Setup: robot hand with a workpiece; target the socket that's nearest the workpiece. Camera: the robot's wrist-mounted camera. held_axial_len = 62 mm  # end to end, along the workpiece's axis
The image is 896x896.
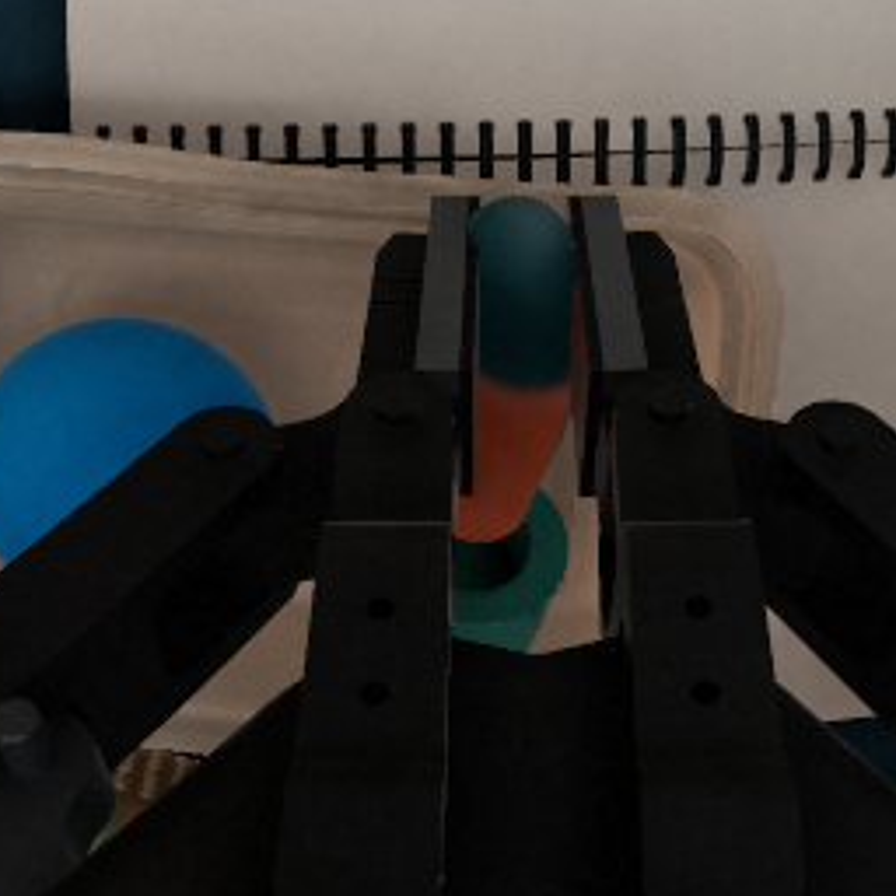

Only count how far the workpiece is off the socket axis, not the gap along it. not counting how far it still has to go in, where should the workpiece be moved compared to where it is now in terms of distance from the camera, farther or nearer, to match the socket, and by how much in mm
farther, 2 mm
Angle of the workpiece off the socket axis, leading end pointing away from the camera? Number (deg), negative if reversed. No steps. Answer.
-4
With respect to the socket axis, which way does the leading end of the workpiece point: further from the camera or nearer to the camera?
nearer
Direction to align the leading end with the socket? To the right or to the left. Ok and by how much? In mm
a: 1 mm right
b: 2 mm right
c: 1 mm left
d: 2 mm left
b
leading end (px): (471, 495)
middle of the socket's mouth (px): (471, 538)
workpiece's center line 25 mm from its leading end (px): (501, 397)
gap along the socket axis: 16 mm
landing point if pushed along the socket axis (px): (457, 543)
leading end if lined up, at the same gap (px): (486, 490)
